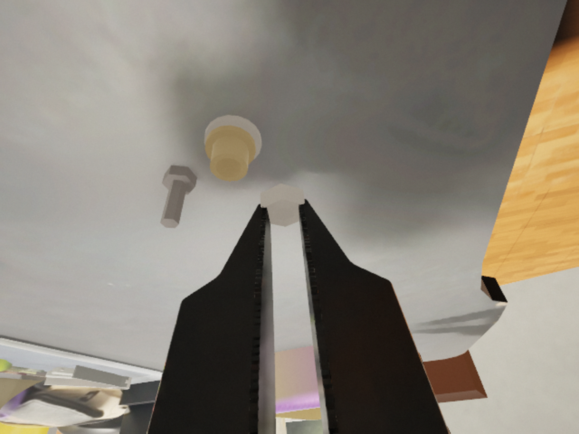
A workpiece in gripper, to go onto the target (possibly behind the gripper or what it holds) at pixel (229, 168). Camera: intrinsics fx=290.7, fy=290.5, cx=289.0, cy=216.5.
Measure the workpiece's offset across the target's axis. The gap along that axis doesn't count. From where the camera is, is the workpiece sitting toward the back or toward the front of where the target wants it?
back

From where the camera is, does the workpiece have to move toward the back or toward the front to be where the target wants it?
front

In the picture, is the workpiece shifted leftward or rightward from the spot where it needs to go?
It's shifted rightward.

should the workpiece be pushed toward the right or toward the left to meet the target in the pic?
toward the left

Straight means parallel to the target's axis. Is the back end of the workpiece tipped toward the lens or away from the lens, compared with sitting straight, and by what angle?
Away from the lens, 4°

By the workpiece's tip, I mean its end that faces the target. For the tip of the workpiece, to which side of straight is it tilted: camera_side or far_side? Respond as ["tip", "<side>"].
["tip", "camera_side"]

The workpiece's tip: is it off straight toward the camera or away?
Toward, by 4°.
